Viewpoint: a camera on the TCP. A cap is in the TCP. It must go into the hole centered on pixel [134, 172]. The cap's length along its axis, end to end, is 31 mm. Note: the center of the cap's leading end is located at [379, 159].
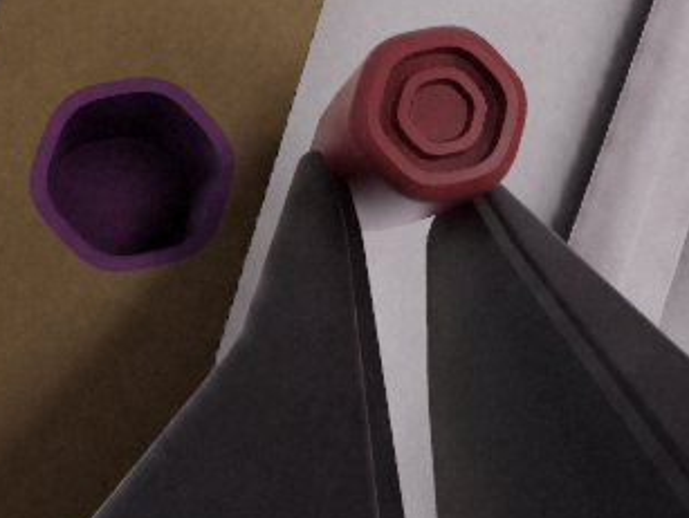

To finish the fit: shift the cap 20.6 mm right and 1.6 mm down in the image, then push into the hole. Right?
No. That move goes the wrong way. Swing the cap's top 7 degrees right and 6 degrees up in the image, pivoting on its leading end. Move the cap 20.6 mm left and 1.6 mm down in the image. Then push it straight in.

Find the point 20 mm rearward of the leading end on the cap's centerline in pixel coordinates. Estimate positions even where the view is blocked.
[416, 130]

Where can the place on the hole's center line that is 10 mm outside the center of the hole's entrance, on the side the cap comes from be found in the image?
[145, 147]

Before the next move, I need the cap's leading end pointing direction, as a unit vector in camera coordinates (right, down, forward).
[-0.15, 0.19, 0.97]

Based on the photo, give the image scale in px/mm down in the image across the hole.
11.6

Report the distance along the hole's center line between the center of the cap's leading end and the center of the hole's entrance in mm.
Can't tell exactly when looking along the axis: probably 0 to 7 mm. A side view would settle it.

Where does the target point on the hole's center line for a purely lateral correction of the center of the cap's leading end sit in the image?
[138, 164]

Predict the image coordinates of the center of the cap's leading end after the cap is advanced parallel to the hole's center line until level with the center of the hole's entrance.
[369, 167]
